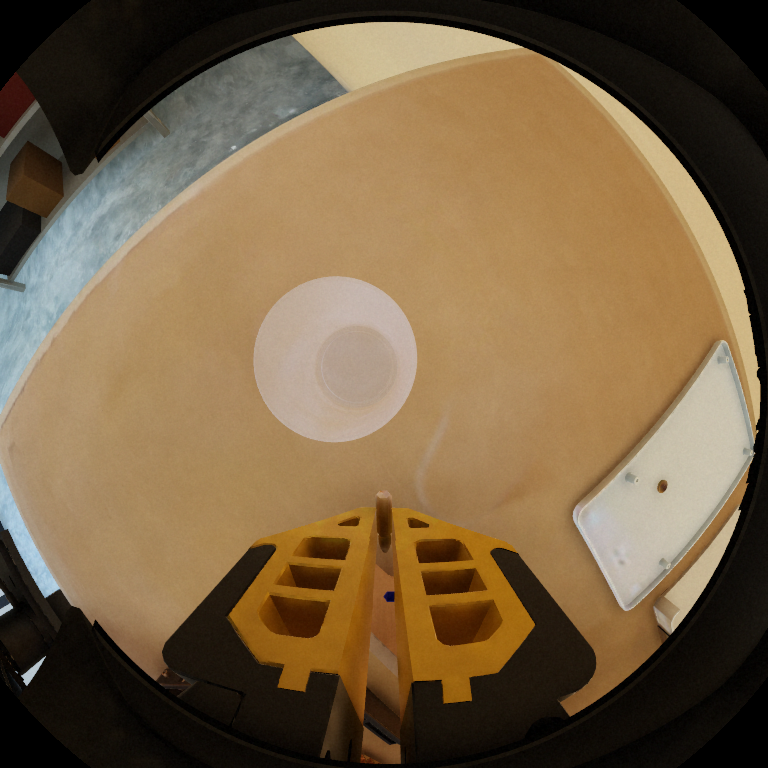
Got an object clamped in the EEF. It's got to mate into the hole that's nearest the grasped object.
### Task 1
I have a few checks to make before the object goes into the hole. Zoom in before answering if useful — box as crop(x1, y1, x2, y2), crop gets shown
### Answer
crop(300, 440, 490, 630)
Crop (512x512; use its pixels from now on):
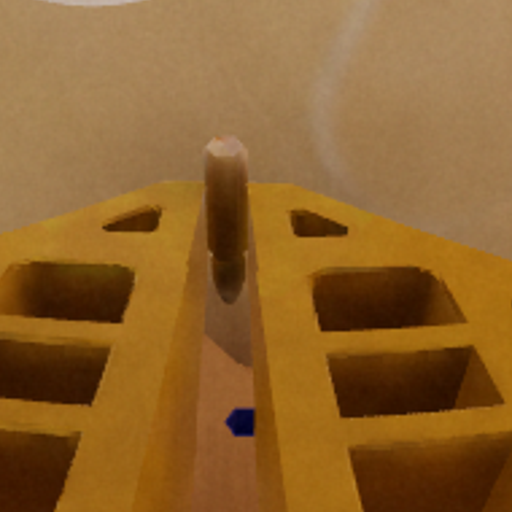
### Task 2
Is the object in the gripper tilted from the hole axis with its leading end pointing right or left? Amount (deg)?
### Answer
Right, 1°
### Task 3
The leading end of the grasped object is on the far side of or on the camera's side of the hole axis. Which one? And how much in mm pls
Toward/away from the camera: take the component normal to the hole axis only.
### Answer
Camera's side, 3.2 mm
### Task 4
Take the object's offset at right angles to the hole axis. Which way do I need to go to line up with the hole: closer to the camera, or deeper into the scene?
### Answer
Deeper into the scene.
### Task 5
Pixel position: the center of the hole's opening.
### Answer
(244, 422)
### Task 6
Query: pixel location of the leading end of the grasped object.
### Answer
(229, 299)
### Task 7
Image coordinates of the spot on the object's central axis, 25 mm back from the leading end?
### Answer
(224, 147)
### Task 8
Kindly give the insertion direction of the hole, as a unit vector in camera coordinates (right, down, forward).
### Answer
[0.00, 0.92, 0.38]
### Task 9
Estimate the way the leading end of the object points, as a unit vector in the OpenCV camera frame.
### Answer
[0.02, 0.92, 0.40]
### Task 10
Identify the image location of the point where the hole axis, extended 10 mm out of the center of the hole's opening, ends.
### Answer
(245, 386)
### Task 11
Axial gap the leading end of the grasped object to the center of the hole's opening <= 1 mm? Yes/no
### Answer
No
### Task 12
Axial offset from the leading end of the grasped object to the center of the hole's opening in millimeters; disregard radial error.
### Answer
34.2 mm
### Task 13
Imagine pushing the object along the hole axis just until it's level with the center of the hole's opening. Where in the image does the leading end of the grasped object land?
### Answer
(229, 439)
